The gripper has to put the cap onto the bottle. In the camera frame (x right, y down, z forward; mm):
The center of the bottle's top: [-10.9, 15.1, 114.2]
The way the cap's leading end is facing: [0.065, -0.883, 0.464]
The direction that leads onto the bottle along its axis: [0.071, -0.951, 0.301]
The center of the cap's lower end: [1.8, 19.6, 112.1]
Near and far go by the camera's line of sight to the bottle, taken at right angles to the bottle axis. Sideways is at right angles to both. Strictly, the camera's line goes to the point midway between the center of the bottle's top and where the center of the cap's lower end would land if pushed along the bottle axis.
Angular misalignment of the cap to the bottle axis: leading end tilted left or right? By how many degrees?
0°
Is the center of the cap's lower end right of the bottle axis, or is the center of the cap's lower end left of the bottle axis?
right
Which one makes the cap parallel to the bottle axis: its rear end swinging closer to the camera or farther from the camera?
farther
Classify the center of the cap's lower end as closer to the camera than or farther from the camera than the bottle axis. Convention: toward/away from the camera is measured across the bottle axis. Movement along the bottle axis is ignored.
closer
